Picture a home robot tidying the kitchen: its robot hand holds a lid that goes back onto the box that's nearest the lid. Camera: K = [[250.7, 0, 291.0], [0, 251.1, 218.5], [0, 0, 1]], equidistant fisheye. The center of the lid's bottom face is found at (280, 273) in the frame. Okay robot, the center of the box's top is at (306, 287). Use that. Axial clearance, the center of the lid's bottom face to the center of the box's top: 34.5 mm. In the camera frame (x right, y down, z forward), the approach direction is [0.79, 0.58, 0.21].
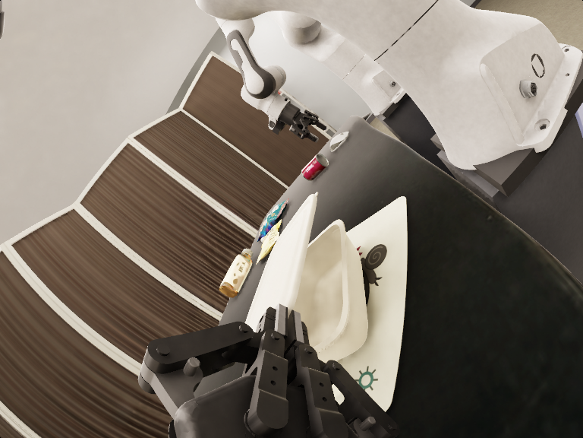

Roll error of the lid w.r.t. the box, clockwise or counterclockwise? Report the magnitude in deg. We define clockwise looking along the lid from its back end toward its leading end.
clockwise, 8 degrees
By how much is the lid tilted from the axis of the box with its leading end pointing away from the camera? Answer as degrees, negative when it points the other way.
-5
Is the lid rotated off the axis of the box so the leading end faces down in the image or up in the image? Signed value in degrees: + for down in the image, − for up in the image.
-7
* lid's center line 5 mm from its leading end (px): (276, 271)
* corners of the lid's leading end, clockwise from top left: (322, 185), (291, 332), (235, 365), (276, 246)
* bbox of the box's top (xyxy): [265, 219, 348, 369]
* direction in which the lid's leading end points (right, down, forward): [0.86, 0.48, 0.15]
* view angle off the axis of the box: 66 degrees
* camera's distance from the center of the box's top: 28.1 cm
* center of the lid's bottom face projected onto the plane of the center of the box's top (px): (305, 289)
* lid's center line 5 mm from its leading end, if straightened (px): (277, 270)
